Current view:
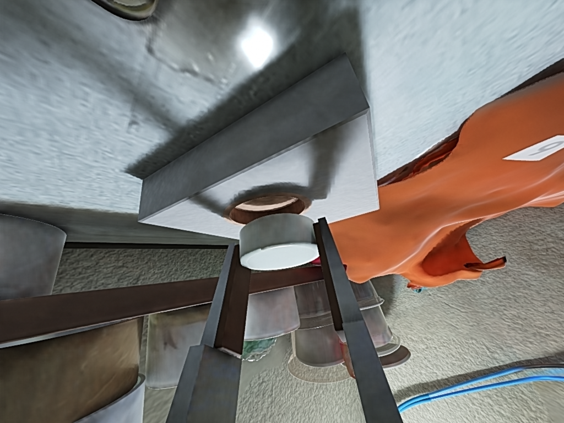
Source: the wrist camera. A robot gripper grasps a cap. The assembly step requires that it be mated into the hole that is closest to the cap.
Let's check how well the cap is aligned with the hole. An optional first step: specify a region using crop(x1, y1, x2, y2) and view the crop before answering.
crop(190, 130, 360, 300)
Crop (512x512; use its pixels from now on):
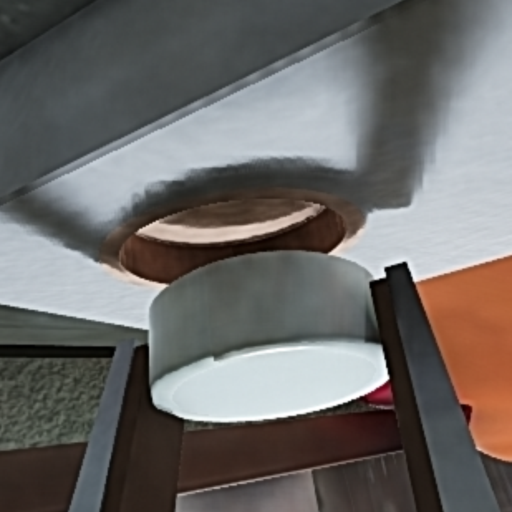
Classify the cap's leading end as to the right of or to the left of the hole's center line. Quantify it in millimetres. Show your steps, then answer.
Leading end at [264, 304], hole at [235, 249]
Gap along the axis ≈ 11.5 mm
Pushed straight in, it lands at [255, 246]
Its miss has a component of 19.6 px to the right
Scale that way ≈ 5.26 px/mm
Offset = 19.6 / 5.26 = 3.7 mm
Answer: right, 3.7 mm
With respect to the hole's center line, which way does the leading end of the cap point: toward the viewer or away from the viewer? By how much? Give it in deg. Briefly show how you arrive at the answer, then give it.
If it were straight, the cap would be seen about 75° from end-on
It's seen about 66° from end-on
Its back end leans 75 - 66 = 9° toward the viewer, so its leading end points away from the viewer
Answer: away, 9 degrees
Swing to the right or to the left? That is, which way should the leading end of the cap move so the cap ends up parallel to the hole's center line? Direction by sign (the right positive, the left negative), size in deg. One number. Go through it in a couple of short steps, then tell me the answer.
Leading end at [264, 304]
10 mm back along its center line: [271, 356]
If it were straight, that would be at [272, 358]
The difference has a component of 1.2 px to the left
At about 5.7 px/mm, that's 1.2 / 5.7 = 0.2 mm
Its back end leans asin(0.2 / 10) = 1° that way, so its leading end points to the right
Answer: -1
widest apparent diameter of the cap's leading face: 229 px
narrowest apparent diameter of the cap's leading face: 96 px
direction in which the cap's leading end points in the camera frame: [-0.13, -0.86, 0.50]
